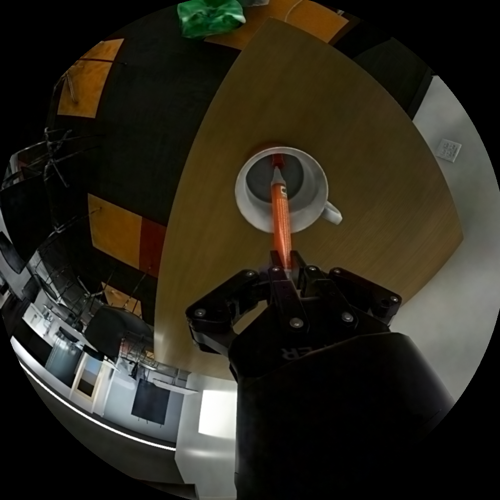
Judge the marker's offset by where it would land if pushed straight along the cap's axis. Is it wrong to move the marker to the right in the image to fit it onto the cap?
No
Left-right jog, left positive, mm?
-2.5 mm
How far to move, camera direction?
6.2 mm away from the camera.
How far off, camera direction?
6.2 mm too close to the camera.
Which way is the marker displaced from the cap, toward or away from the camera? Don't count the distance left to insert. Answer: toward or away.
toward
